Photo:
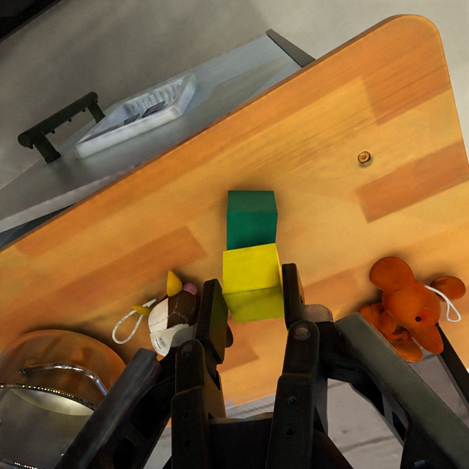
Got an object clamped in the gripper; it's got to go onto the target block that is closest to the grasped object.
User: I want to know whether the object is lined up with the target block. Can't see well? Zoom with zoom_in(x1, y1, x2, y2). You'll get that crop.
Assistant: zoom_in(140, 180, 310, 350)
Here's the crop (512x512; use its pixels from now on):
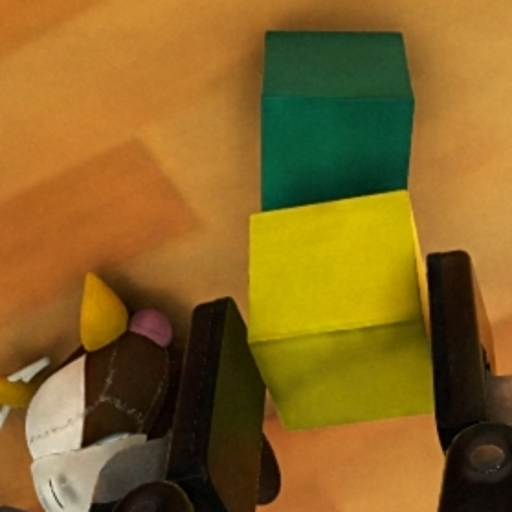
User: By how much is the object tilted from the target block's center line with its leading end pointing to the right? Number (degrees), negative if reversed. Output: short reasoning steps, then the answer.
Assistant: Leading end at [342, 250]
20 mm back along its center line: [347, 337]
If it were straight, that would be at [345, 321]
The difference has a component of 0.5 px to the right
At about 5.67 px/mm, that's 0.5 / 5.67 = 0.1 mm
Its rear end leans asin(0.1 / 20) = 0° that way
Final answer: 0
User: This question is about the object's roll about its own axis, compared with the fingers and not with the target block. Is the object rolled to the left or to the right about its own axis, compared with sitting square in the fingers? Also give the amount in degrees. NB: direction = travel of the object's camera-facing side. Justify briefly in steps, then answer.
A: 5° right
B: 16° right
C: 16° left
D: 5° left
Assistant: Across its leading end, its midline runs from [267, 262] to [418, 239]
Square in the fingers, that would run from [269, 266] to [416, 235]
So it's rolled about 5° to the right
Final answer: A
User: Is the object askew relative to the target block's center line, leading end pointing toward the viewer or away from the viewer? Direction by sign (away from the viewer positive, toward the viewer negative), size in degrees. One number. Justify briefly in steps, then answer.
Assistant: If it were straight, the object would be seen about 38° from end-on
It's seen about 50° from end-on
Its rear end leans 50 - 38 = 12° away from the viewer, so its leading end points toward the viewer
Final answer: -12
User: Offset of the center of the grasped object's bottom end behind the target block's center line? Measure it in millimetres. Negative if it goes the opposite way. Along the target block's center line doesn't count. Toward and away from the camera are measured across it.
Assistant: +11.4
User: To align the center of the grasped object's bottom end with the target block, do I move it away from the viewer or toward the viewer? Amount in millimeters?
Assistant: Toward, 11.4 mm
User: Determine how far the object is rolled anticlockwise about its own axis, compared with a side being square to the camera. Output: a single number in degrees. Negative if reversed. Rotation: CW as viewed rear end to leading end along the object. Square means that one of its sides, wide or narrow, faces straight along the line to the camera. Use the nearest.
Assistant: +8
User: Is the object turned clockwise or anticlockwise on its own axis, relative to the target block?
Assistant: Anticlockwise
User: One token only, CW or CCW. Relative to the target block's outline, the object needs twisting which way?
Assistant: CW
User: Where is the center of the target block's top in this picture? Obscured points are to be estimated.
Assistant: [335, 163]
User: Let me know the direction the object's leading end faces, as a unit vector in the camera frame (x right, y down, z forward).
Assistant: [-0.01, -0.71, 0.71]
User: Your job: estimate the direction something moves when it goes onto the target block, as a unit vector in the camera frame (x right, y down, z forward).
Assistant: [0.01, -0.55, 0.84]
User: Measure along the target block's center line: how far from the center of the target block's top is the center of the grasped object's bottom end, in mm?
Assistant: 13.1 mm
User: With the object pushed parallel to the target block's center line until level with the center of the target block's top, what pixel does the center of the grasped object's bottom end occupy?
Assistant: [339, 210]
